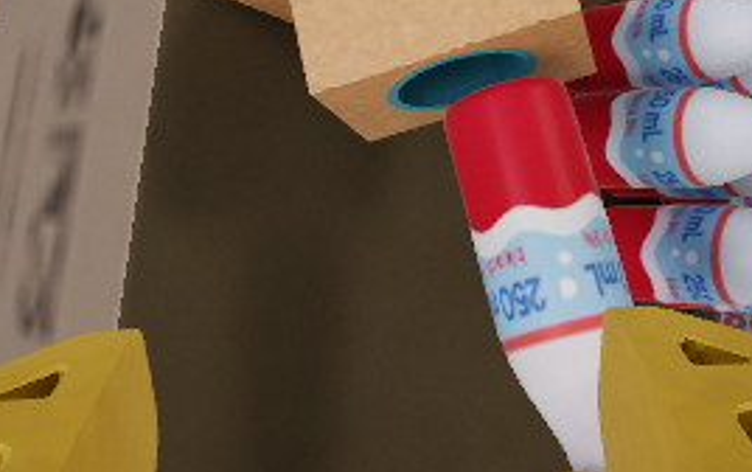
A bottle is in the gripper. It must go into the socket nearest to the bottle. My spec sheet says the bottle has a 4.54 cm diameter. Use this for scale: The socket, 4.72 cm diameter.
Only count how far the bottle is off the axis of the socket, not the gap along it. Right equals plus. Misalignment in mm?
12.4 mm
